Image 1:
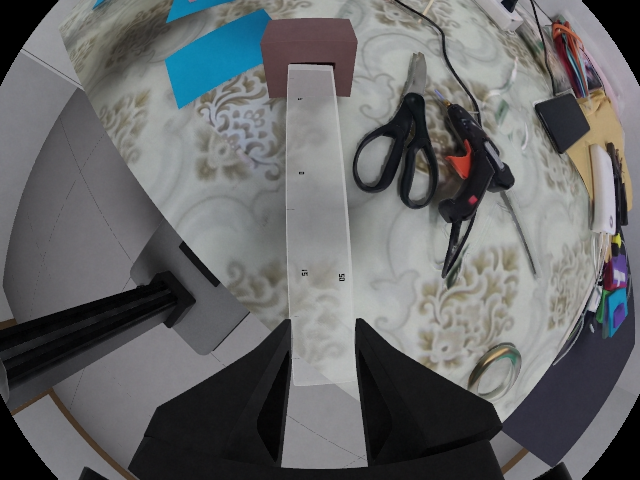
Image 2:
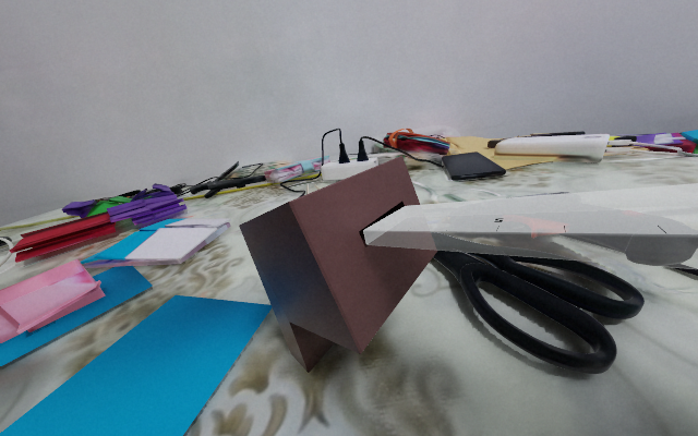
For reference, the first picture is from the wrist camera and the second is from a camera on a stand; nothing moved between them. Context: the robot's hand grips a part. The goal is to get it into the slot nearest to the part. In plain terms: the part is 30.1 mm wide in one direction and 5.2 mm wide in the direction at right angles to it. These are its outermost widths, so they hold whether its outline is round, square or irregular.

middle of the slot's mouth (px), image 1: (312, 65)
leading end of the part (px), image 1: (310, 67)
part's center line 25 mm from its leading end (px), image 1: (311, 90)
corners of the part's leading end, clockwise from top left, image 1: (288, 64), (332, 65), (331, 70), (288, 69)
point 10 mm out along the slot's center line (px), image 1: (313, 72)
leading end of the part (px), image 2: (387, 223)
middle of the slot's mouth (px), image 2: (386, 221)
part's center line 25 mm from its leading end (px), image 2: (459, 221)
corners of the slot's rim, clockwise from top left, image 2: (358, 231), (402, 200), (407, 213), (365, 247)
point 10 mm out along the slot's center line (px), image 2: (408, 217)
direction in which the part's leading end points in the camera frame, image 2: [-0.72, 0.03, 0.69]
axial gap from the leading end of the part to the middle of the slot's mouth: 2 mm
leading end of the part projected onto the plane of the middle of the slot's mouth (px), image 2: (383, 223)
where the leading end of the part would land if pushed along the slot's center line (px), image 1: (310, 65)

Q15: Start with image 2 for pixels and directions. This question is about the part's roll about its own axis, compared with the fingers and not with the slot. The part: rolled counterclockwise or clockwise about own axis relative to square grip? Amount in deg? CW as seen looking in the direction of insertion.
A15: 7° clockwise

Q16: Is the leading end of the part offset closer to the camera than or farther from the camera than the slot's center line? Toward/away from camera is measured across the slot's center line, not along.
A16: closer

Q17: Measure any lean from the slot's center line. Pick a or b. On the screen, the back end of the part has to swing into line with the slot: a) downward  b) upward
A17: b

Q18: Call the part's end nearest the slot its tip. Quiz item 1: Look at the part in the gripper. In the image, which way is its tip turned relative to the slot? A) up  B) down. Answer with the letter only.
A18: A

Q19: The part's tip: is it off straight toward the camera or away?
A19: Toward, by 4°.

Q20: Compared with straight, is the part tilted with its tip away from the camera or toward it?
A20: It's tilted with its tip toward the camera.

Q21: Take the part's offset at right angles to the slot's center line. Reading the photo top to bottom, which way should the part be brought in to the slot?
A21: Toward the top

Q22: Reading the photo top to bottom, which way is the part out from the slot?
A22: Toward the bottom

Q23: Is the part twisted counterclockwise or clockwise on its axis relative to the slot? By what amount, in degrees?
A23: 5° clockwise

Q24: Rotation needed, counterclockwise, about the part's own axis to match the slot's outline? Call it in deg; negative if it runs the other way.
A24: 5

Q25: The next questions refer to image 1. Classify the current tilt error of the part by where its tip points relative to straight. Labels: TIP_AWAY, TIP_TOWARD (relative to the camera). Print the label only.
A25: TIP_TOWARD

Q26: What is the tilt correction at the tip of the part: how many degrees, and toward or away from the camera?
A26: 8° away from the camera
